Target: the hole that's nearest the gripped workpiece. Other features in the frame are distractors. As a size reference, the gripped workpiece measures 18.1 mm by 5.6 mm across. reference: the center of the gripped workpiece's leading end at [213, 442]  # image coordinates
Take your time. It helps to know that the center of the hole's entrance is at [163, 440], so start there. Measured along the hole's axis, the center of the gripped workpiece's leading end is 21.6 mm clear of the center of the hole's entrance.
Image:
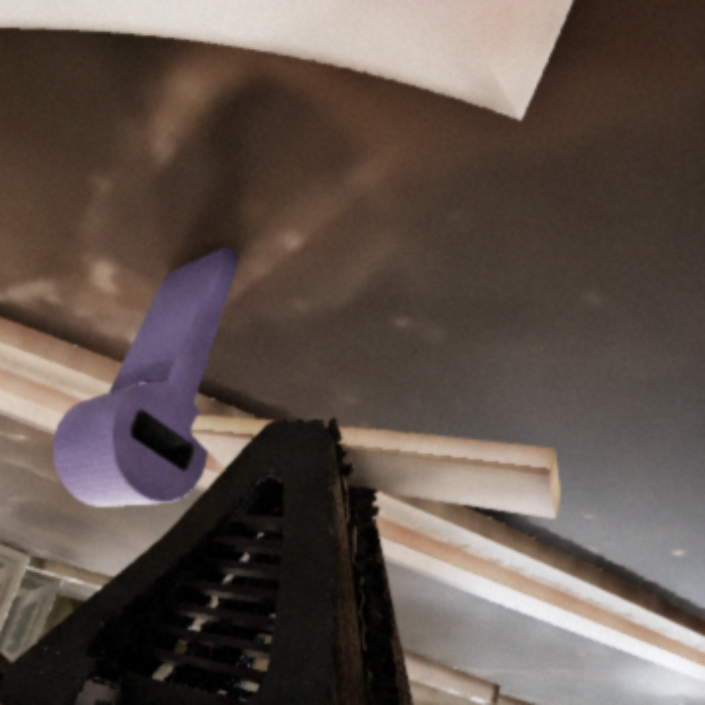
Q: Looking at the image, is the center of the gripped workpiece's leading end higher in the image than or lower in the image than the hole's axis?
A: Lower
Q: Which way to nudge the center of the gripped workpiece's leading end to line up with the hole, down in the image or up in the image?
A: Up
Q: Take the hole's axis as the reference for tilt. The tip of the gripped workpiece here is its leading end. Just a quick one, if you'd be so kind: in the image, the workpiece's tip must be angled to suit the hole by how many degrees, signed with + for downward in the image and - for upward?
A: +12°
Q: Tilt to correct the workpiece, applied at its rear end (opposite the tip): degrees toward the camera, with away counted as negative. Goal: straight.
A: 6°
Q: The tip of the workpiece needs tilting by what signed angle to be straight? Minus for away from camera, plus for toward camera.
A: -6°
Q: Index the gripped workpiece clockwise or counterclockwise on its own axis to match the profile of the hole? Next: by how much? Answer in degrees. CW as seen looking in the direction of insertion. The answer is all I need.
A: Counterclockwise, 3 degrees
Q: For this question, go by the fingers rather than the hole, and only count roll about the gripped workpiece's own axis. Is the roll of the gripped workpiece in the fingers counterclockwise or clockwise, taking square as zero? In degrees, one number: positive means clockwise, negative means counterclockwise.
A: 0
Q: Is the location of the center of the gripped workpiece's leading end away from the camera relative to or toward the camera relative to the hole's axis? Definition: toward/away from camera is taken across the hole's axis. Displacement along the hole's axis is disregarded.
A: Toward
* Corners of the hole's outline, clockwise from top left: [140, 409], [193, 446], [184, 471], [130, 435]
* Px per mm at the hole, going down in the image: 3.7
